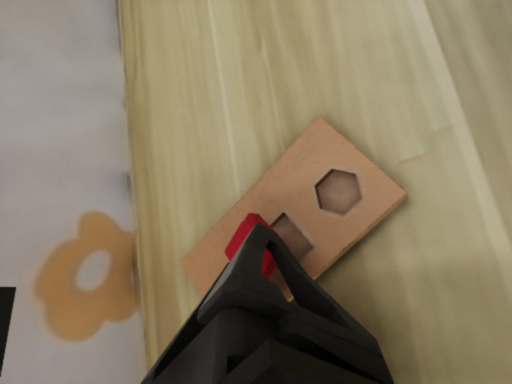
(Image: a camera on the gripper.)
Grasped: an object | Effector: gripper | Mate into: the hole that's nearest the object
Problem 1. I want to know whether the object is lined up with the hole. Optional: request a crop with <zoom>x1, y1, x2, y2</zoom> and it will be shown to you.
<zoom>190, 180, 350, 340</zoom>
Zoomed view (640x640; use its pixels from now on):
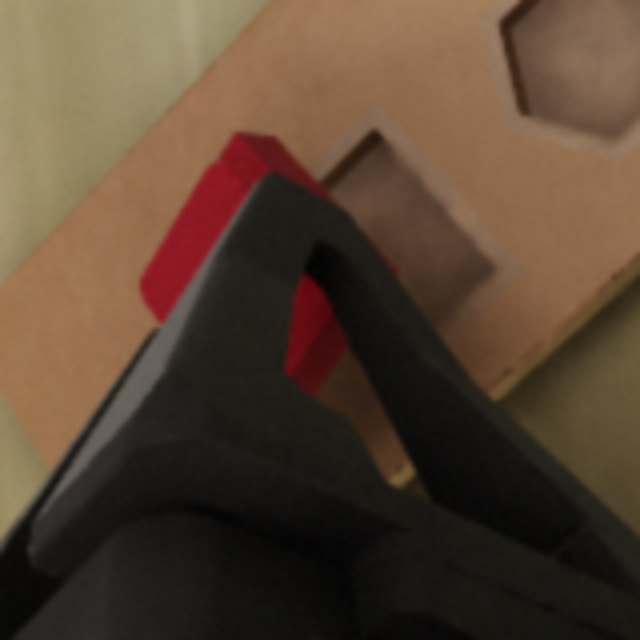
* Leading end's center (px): [283, 280]
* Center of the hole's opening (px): [368, 258]
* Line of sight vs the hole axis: 22°
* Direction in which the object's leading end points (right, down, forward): [0.68, 0.13, 0.72]
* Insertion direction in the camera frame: [0.45, 0.14, 0.88]
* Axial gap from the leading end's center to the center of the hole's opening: 35.3 mm
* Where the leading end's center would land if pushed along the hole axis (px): [369, 275]
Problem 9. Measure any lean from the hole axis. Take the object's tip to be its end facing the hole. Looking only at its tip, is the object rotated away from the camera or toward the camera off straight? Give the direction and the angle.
Toward the camera, 16°
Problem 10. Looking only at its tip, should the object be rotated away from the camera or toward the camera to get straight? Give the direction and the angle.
Away from the camera, 16°
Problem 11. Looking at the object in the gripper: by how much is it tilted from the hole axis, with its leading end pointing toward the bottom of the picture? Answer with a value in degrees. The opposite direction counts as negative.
2
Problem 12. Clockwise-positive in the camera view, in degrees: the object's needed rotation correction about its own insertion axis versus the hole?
8°
